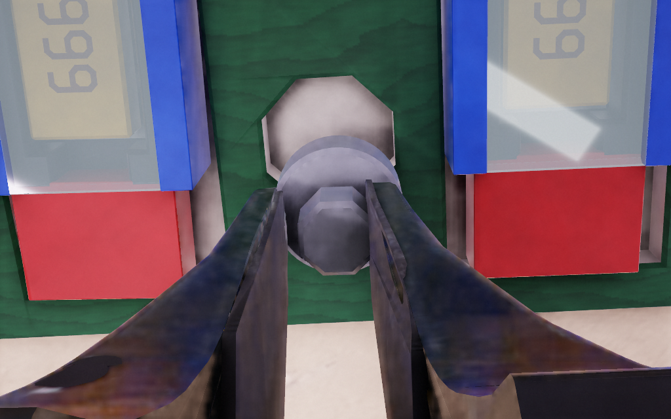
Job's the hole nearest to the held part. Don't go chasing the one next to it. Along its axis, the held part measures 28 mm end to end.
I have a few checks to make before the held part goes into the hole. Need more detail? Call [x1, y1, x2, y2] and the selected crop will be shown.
[210, 0, 530, 320]
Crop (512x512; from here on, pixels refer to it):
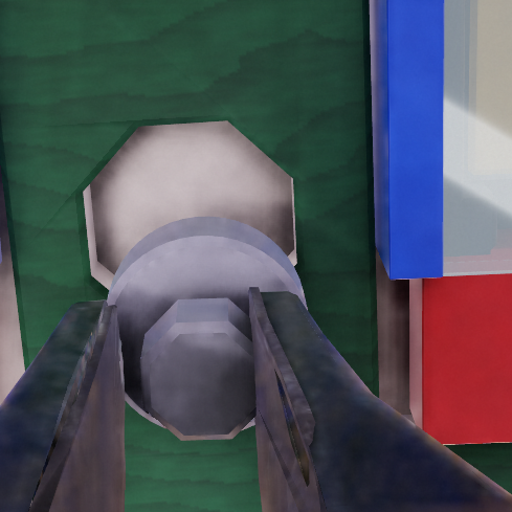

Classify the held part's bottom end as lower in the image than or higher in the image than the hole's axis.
lower

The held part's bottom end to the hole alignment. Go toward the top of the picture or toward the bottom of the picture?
up

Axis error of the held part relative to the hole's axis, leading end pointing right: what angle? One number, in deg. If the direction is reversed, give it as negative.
-1
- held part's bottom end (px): x=206, y=311
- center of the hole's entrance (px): x=189, y=229
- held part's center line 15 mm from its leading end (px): x=205, y=347
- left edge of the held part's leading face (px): x=107, y=310
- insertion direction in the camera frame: [0.03, -0.31, 0.95]
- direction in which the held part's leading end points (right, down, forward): [0.01, -0.31, 0.95]

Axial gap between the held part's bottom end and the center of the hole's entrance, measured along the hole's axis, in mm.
Unclear when looking along the axis: probably 4 to 22 mm. A look from the side would settle it.
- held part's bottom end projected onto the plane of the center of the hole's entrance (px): x=208, y=287
